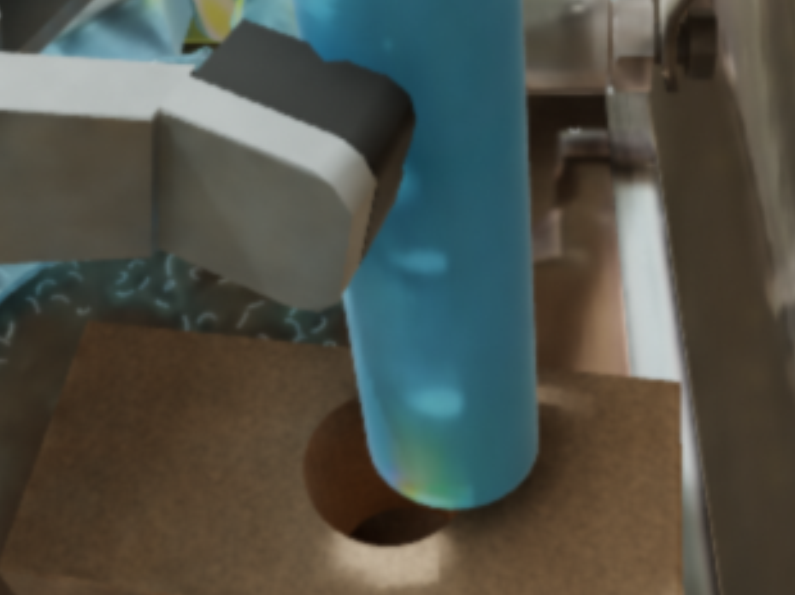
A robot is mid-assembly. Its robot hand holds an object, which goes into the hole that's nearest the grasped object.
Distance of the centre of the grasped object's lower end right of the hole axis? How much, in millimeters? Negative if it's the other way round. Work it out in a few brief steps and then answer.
Leading end at [452, 439], hole at [386, 465]
Gap along the axis ≈ 3.8 mm
Pushed straight in, it lands at [453, 454]
Its miss has a component of 68.0 px right
Scale that way ≈ 7.96 px/mm
Offset = 68.0 / 7.96 = 8.5 mm
So: +8.5
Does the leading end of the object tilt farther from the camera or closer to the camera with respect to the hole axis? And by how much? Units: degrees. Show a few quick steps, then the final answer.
Leading end at [452, 439]
50 mm back along its center line: [419, 125]
If it were straight, that would be at [424, 175]
The difference has a component of 54.4 px farther from the camera
At about 7.62 px/mm, that's 54.4 / 7.62 = 7.1 mm
Its top leans asin(7.1 / 50) = 8° that way, so its leading end points closer to the camera
So: closer, 8°
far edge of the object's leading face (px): [441, 374]
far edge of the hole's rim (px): [377, 392]
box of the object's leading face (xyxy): [368, 374, 538, 511]
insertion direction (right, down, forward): [0.19, 0.69, 0.70]
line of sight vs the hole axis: 28°
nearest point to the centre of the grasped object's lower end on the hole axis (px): [384, 450]
